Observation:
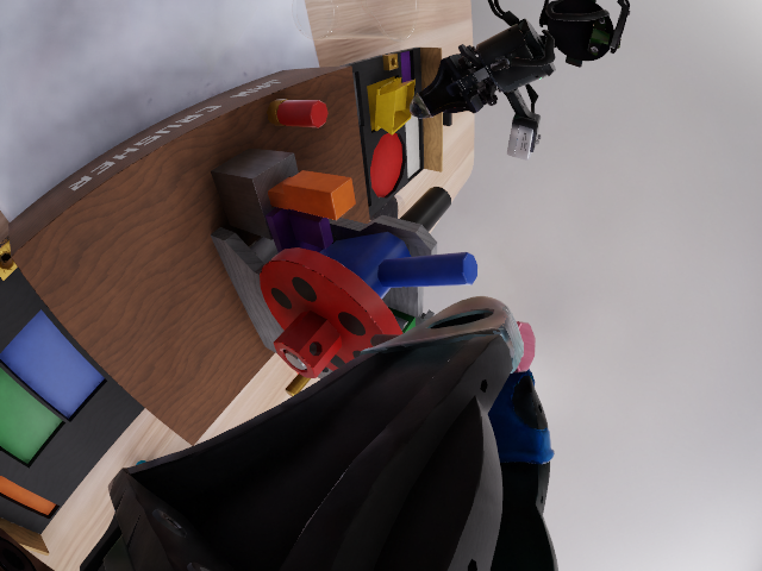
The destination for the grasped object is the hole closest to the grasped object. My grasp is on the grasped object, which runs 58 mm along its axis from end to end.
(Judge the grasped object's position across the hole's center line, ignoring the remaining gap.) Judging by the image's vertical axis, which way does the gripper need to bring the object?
Down
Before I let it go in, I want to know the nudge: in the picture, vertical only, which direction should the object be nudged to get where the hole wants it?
Down
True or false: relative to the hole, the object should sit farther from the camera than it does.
False
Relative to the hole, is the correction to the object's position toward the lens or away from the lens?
Toward the lens
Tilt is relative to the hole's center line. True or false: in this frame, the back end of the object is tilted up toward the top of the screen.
False
